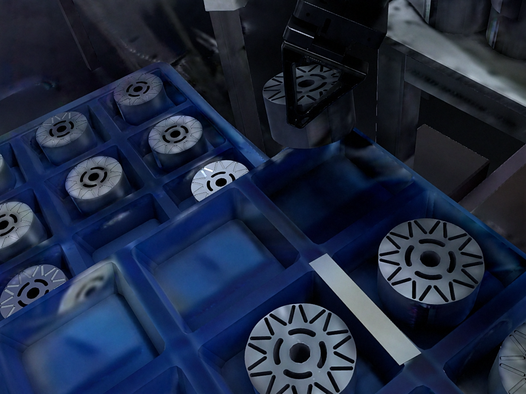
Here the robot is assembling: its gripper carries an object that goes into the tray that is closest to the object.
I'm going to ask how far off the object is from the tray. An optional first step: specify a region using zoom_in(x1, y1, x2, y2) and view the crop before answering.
zoom_in(200, 10, 510, 320)
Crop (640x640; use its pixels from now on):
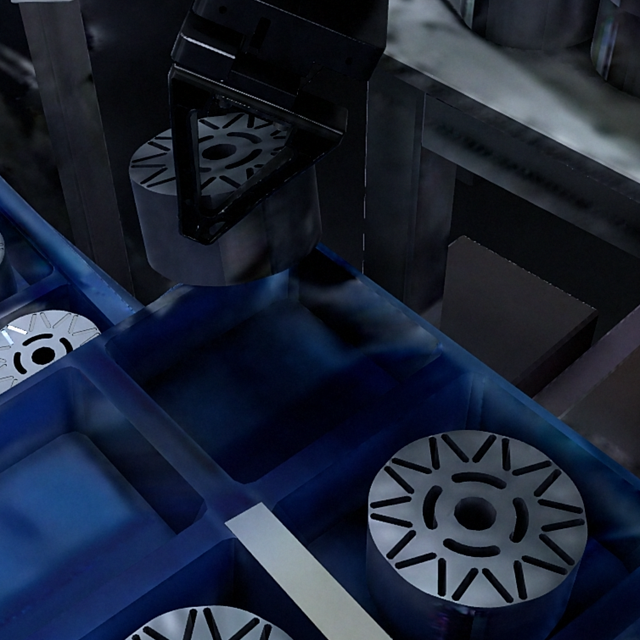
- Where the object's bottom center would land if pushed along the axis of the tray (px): (238, 288)

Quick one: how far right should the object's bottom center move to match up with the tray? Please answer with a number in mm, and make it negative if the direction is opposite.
11.4

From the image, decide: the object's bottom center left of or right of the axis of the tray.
Left
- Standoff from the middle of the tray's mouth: 29.4 mm
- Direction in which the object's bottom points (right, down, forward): [0.19, 0.80, 0.57]
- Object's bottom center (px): (233, 239)

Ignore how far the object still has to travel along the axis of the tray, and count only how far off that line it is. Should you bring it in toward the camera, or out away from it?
In toward the camera

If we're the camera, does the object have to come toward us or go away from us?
toward us

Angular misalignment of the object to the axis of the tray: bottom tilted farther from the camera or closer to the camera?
Closer
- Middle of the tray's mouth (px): (269, 347)
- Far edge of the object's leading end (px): (232, 198)
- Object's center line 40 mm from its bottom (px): (219, 153)

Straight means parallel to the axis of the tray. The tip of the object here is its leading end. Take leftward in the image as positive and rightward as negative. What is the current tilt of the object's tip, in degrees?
-4°

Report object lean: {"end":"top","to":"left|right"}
{"end":"top","to":"left"}
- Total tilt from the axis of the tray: 14°
